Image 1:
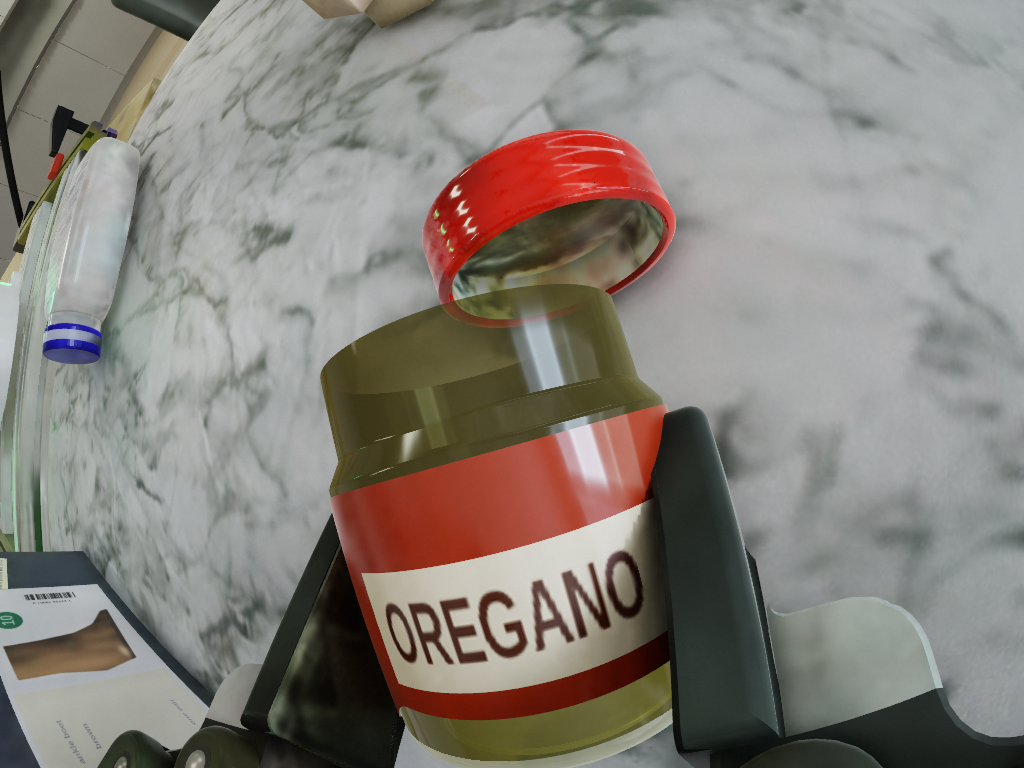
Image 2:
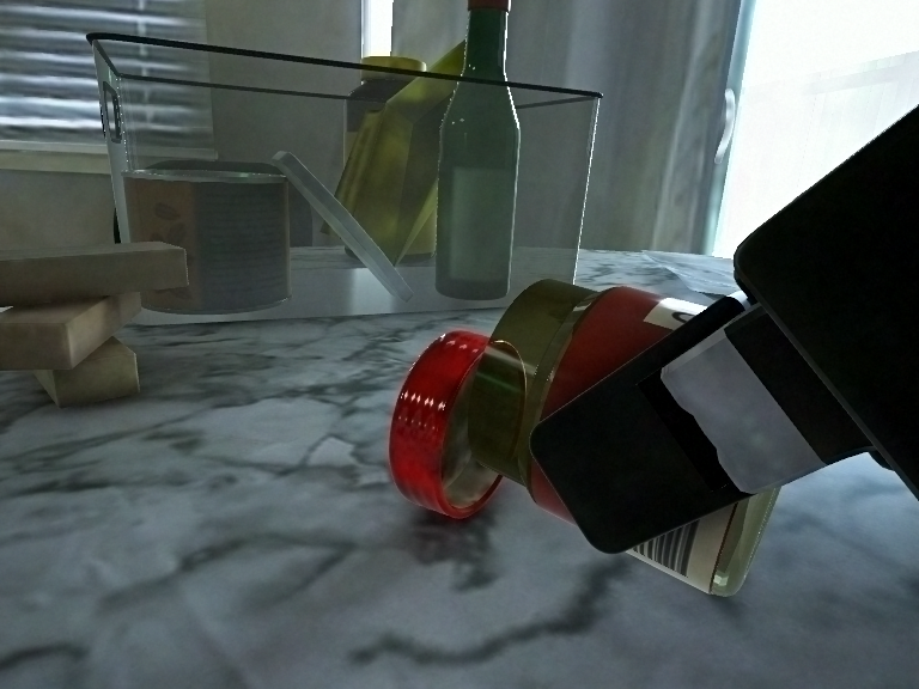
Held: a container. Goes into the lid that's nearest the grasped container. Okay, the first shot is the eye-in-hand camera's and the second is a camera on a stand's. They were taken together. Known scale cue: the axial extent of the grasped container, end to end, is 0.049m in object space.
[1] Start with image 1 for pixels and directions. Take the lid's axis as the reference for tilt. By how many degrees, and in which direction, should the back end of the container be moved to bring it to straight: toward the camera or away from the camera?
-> 6°, toward the camera
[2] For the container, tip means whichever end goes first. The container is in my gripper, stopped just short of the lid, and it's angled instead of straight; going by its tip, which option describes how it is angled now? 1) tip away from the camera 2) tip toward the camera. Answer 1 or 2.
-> 2
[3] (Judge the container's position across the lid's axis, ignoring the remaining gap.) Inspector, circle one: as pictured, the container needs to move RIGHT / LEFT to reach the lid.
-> Right
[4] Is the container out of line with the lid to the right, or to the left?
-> left
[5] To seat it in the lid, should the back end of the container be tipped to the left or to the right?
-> right
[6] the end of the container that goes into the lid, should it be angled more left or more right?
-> left
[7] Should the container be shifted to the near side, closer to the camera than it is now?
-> No
